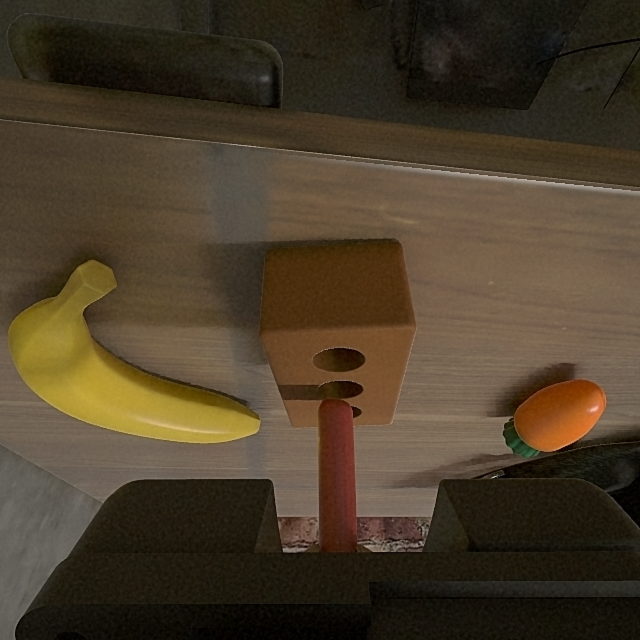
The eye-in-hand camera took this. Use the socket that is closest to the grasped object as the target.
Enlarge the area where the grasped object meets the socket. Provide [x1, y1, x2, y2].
[220, 330, 450, 560]
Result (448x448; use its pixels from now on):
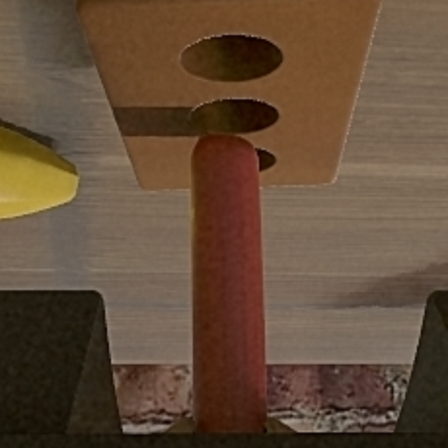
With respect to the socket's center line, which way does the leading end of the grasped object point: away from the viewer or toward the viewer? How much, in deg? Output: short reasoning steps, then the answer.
If it were straight, the grasped object would be seen about 68° from end-on
It's seen about 64° from end-on
Its back end leans 68 - 64 = 4° toward the viewer, so its leading end points away from the viewer
So: Away, 4 degrees
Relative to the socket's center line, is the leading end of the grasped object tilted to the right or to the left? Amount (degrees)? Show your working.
Leading end at [223, 139]
50 mm back along its center line: [209, 385]
If it were straight, that would be at [233, 389]
The difference has a component of 23.7 px to the left
At about 5.35 px/mm, that's 23.7 / 5.35 = 4.4 mm
Its back end leans asin(4.4 / 50) = 5° that way, so its leading end points to the right
So: Right, 5 degrees
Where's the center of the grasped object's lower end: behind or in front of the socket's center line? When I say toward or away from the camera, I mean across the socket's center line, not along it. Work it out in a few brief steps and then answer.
Leading end at [223, 139], socket at [233, 117]
Gap along the axis ≈ 4.3 mm
Pushed straight in, it lands at [222, 121]
Its miss has a component of 3.3 px away from the viewer
Scale that way ≈ 1.81 px/mm
Offset = 3.3 / 1.81 = 1.8 mm
So: Behind
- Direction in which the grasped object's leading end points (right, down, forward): [0.08, -0.79, 0.61]
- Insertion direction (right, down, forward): [-0.02, -0.83, 0.56]
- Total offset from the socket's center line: 3.1 mm
